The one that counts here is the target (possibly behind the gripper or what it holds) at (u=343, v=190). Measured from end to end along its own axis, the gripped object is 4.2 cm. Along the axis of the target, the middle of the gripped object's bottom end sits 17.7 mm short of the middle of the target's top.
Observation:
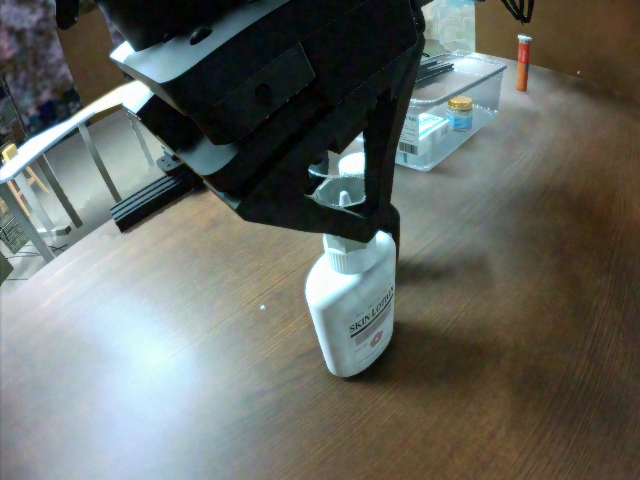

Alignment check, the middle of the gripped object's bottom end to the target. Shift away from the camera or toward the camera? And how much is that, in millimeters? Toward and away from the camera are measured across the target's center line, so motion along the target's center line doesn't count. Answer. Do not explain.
0 mm
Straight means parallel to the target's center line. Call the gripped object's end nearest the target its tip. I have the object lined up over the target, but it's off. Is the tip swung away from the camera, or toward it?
Away from the camera.
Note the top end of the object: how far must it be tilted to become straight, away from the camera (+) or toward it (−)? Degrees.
5°
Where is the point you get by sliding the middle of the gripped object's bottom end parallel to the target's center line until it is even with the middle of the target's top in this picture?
(344, 191)
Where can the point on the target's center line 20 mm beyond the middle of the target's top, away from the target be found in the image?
(338, 150)
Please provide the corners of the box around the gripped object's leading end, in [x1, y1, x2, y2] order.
[302, 137, 377, 178]
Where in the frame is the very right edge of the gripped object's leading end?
(377, 151)
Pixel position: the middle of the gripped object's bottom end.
(339, 155)
